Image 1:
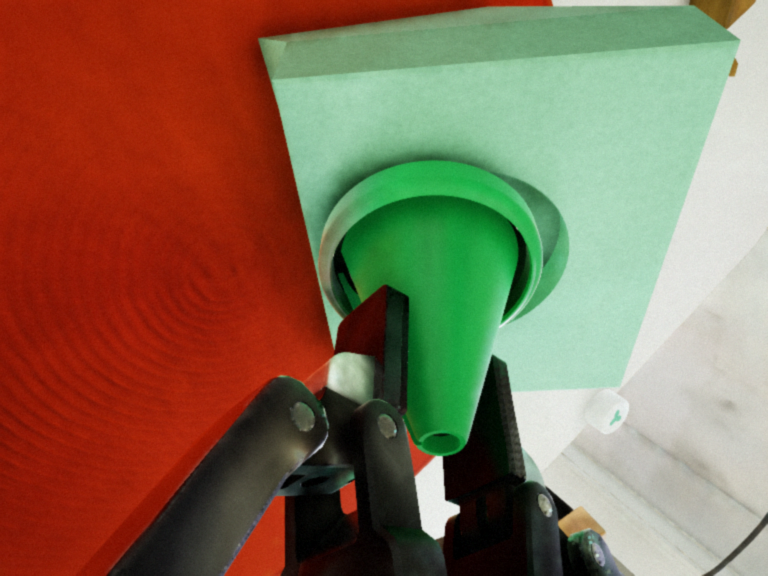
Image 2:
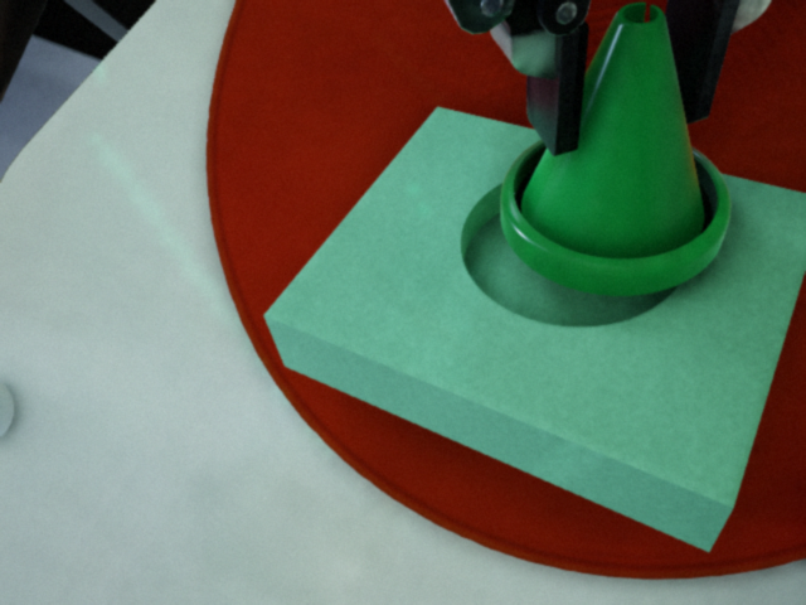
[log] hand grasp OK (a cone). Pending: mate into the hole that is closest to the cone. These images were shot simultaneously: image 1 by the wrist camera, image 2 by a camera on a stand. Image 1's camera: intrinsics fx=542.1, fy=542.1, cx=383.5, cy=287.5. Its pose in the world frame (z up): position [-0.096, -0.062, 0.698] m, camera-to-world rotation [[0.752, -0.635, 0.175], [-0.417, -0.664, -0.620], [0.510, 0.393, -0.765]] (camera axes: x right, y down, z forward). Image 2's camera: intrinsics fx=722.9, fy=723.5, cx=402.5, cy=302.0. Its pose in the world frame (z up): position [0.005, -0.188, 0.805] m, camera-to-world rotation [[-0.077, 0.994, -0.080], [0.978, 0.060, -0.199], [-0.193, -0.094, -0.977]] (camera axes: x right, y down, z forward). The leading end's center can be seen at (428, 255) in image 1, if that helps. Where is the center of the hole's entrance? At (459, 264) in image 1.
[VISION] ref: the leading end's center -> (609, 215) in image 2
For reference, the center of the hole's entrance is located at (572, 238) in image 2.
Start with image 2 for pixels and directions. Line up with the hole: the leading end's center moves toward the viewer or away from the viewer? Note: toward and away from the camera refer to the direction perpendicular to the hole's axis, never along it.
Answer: toward
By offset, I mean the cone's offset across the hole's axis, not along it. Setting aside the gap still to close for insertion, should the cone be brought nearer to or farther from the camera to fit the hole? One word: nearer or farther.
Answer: nearer
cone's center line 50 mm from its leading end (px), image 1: (436, 378)
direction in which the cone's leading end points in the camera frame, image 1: [0.02, -0.68, 0.73]
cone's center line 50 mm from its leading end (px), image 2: (630, 79)
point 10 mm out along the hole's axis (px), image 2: (574, 216)
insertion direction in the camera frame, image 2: [0.12, 0.64, 0.76]
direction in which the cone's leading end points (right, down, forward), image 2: [0.10, 0.64, 0.76]
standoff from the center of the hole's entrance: 4.3 mm
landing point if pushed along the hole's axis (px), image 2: (608, 224)
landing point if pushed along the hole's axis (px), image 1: (427, 247)
